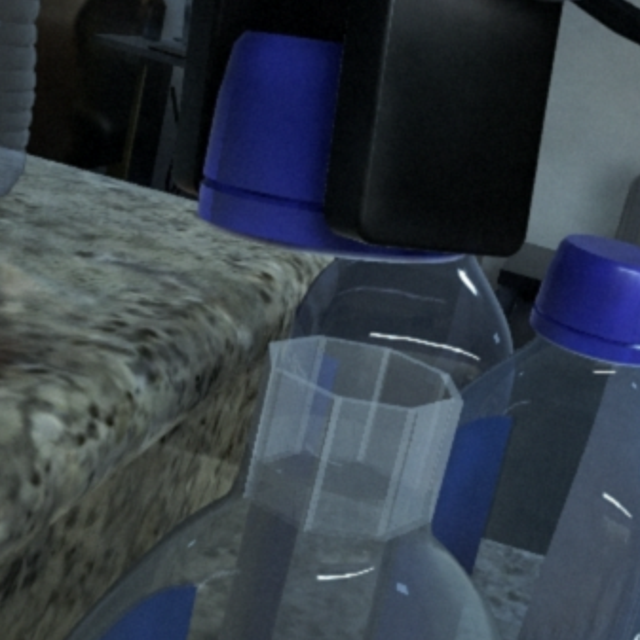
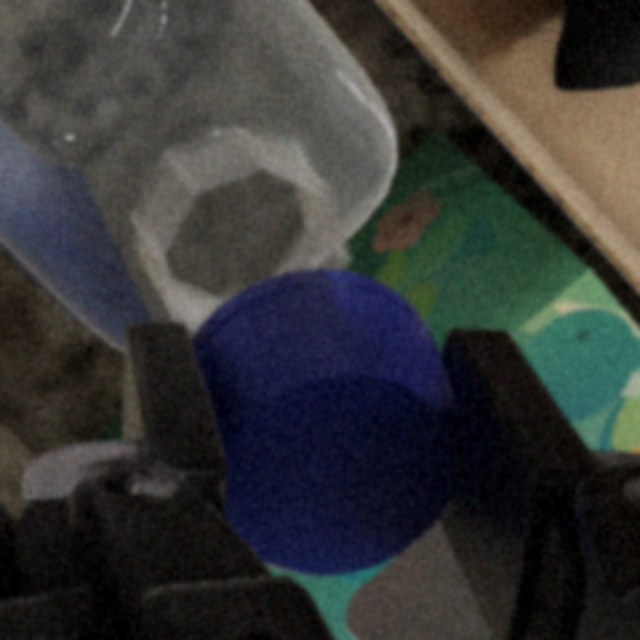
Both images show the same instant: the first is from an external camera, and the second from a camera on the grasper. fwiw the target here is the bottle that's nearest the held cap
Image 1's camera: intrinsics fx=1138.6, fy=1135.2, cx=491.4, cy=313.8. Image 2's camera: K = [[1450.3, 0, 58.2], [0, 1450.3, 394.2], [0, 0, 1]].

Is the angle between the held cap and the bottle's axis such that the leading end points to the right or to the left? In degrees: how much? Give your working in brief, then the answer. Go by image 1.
Leading end at (337, 237)
10 mm back along its center line: (347, 151)
If it were straight, that would be at (356, 153)
The difference has a component of 9.5 px to the left
At about 8.9 px/mm, that's 9.5 / 8.9 = 1.1 mm
Its rear end leans asin(1.1 / 10) = 6° that way, so its leading end points to the right
Answer: 6° right

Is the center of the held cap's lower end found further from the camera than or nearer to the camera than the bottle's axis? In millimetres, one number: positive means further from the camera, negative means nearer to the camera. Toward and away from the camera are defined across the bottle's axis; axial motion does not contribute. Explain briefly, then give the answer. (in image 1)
Image 1: leading end at (337, 237), bottle at (365, 371)
Image 2: leading end at (305, 386), bottle at (252, 257)
Let g be the gap along the axis, d the offset away from image 1's camera, and s the offset to the right in image 1
s ≈ -7.0 mm
In image 1 it looks 14.3 mm out along the axis: 0.95 g + 0.31 d + 0.01 s = 14.3
In image 2 it looks 16.2 mm out along the axis: 0.41 g - 0.88 d - 0.26 s = 16.2
Solving: g = 17.8 mm, d = -8.1 mm
Answer: -8.1

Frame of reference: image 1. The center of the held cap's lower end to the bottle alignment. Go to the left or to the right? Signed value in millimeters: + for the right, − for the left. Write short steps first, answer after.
Leading end at (337, 237), bottle at (365, 371)
Gap along the axis ≈ 17.7 mm
Pushed straight on, it lands at (304, 379)
Its miss has a component of 57.1 px to the left
Scale that way ≈ 8.19 px/mm
Offset = 57.1 / 8.19 = 7.0 mm
Answer: 7.0

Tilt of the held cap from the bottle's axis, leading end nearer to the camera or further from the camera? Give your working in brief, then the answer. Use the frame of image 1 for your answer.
If it were straight, the held cap would be seen about 78° from end-on
It's seen about 82° from end-on
Its rear end leans 82 - 78 = 4° further from the camera, so its leading end points nearer to the camera
Answer: nearer
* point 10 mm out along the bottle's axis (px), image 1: (383, 297)
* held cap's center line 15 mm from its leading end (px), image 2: (328, 448)
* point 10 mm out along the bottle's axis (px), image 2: (272, 284)
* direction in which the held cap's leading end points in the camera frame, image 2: [-0.02, -0.46, 0.89]
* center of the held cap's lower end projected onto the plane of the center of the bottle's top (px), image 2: (267, 332)

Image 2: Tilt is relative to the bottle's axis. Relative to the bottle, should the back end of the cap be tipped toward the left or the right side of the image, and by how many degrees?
Toward the right side, 6 degrees

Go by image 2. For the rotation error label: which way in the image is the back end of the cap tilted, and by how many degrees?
Left, 6°
